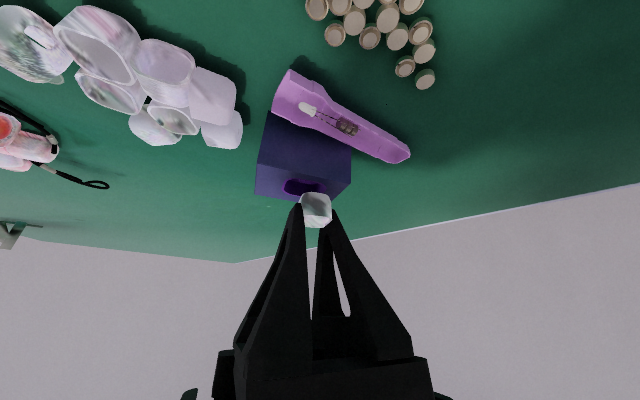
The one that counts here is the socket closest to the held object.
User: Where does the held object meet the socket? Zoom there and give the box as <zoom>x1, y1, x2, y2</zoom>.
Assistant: <zoom>280, 140, 380, 240</zoom>
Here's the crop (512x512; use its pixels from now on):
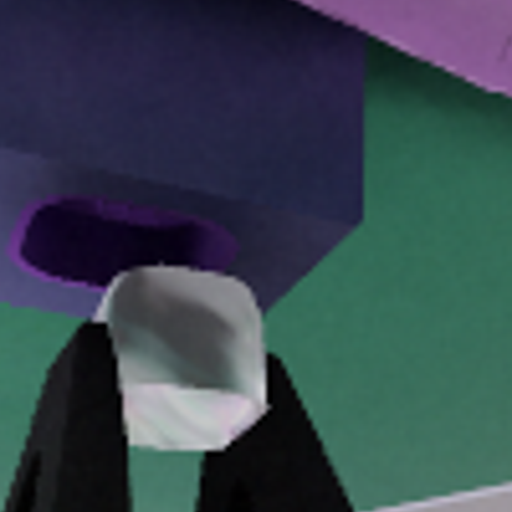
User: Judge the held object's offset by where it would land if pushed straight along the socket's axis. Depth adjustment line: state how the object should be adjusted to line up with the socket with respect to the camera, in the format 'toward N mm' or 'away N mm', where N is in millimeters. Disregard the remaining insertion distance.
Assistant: toward 6.0 mm
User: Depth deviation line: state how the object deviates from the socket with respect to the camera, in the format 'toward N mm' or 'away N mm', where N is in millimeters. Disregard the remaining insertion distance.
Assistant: away 6.0 mm
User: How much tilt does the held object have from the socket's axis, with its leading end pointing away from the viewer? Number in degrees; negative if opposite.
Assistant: 6
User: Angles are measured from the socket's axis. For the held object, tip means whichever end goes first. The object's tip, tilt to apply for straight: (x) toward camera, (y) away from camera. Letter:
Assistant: x
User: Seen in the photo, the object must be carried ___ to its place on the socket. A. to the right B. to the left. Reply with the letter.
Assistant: B
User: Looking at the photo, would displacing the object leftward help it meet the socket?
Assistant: Yes
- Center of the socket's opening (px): (120, 251)
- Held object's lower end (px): (173, 295)
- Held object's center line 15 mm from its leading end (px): (173, 406)
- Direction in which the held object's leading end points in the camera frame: [-0.01, -0.88, 0.47]
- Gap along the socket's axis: 2.4 mm
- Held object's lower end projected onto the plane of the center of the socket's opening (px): (175, 278)
